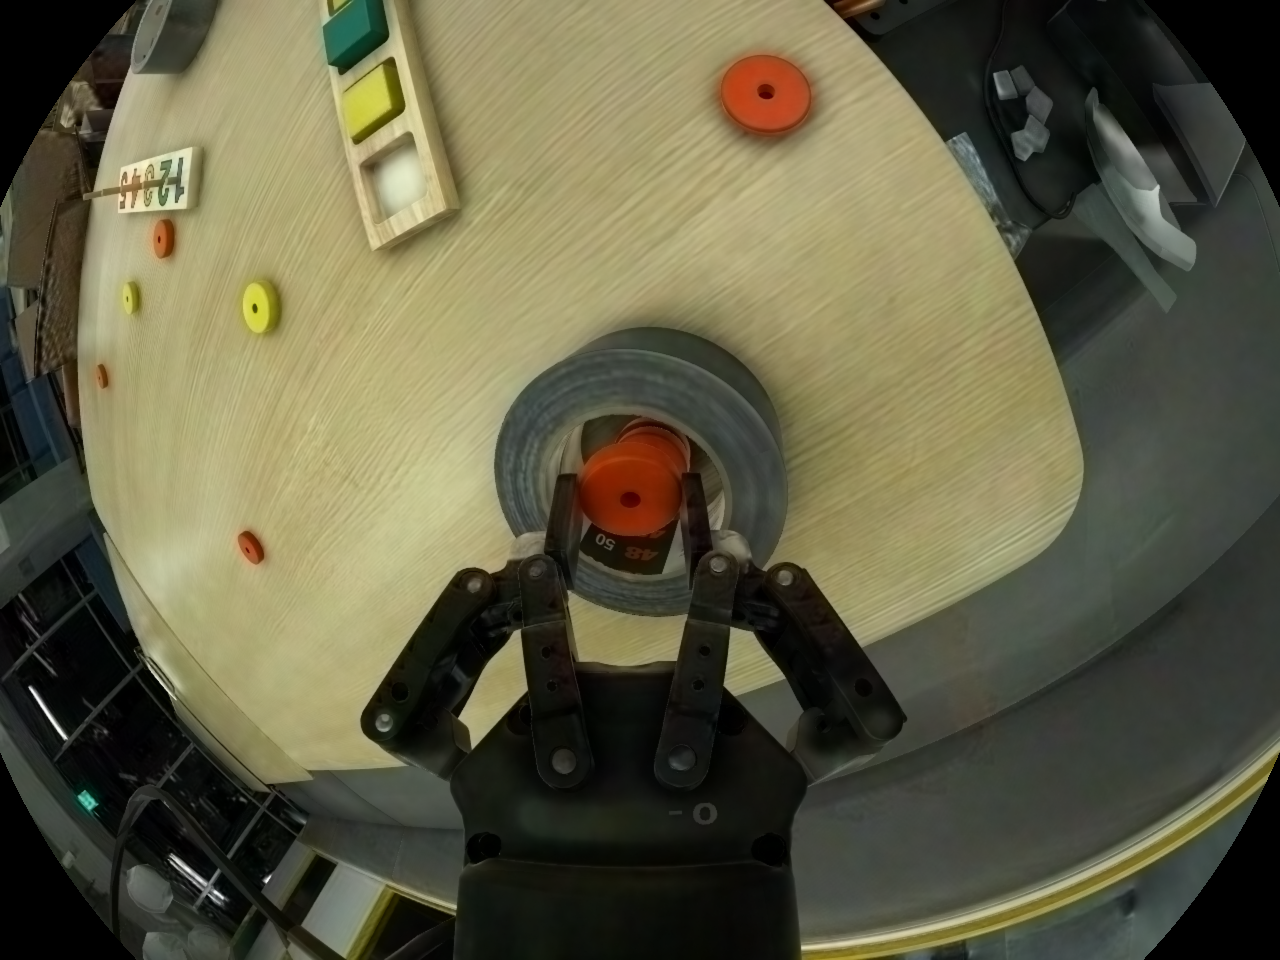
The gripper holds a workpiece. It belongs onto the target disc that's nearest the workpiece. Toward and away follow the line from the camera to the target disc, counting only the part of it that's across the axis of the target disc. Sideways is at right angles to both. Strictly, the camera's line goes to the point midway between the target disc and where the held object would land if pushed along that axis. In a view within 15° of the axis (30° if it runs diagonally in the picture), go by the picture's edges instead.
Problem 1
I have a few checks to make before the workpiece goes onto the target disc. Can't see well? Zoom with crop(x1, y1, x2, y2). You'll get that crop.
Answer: crop(510, 310, 740, 540)
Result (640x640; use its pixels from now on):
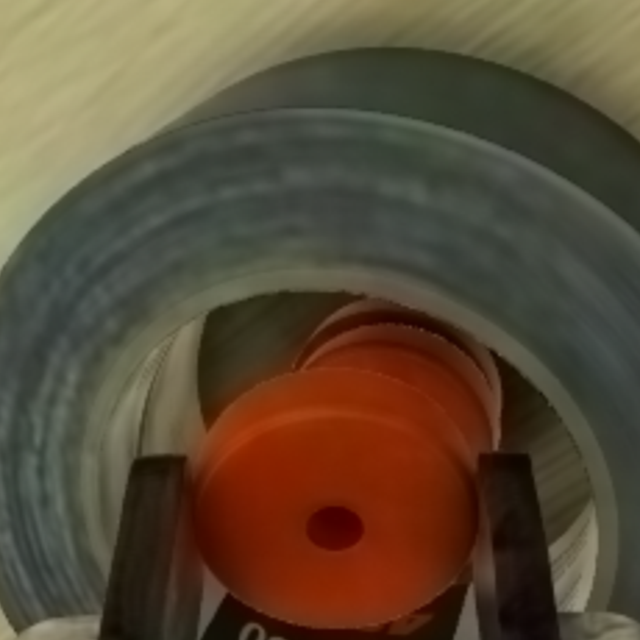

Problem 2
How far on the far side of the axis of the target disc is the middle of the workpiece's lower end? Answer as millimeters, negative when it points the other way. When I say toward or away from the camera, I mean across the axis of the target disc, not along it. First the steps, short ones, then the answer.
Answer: Leading end at [335, 480], target disc at [382, 446]
Gap along the axis ≈ 40.1 mm
Pushed straight on, it lands at [396, 366]
Its miss has a component of 77.7 px to the near side
Scale that way ≈ 5.5 px/mm
Offset = 77.7 / 5.5 = 14.1 mm
=> -14.1

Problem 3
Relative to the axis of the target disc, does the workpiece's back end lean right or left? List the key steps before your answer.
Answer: Leading end at [335, 480]
10 mm back along its center line: [334, 527]
If it were straight, that would be at [316, 515]
The difference has a component of 22.1 px right
At about 7.88 px/mm, that's 22.1 / 7.88 = 2.8 mm
Its back end leans asin(2.8 / 10) = 16° that way, so its leading end points left
=> right
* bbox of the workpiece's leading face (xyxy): [196, 363, 473, 583]
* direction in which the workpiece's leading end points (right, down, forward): [-0.01, -0.60, 0.80]
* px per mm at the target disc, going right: 6.1
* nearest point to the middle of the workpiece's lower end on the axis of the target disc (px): [321, 571]
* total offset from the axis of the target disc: 14.7 mm
